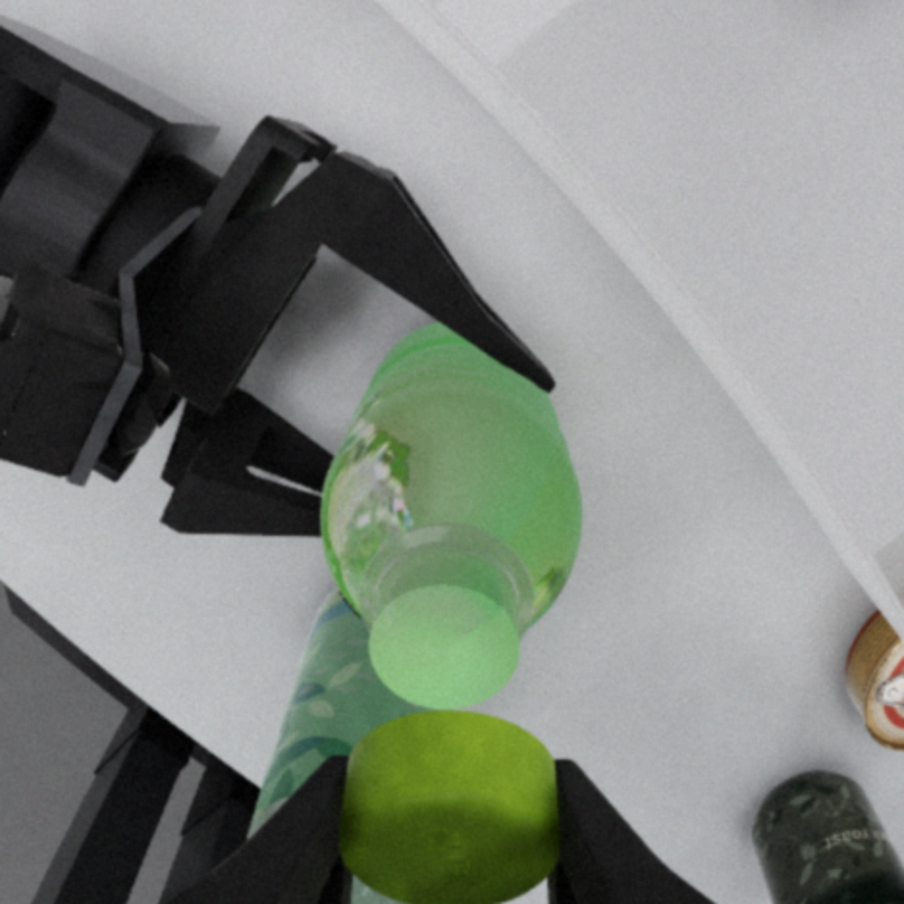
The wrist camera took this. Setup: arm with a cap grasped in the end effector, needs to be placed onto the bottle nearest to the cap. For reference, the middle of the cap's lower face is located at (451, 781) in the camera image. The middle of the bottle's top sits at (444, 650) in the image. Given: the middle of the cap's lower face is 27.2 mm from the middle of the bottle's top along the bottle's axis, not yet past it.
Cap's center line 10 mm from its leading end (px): (449, 838)
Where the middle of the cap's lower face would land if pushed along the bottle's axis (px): (454, 671)

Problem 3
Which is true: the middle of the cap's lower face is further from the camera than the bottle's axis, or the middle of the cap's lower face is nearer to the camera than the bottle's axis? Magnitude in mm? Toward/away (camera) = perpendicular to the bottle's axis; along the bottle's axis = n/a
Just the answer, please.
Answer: Further, 4.3 mm

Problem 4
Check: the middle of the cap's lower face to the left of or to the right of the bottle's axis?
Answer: Right

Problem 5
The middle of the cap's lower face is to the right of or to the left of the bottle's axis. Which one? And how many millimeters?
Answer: Right, 1.8 mm

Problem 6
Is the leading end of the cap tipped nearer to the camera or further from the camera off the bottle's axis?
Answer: Nearer
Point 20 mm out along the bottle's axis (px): (440, 726)
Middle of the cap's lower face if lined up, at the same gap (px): (439, 759)
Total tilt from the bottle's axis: 8°
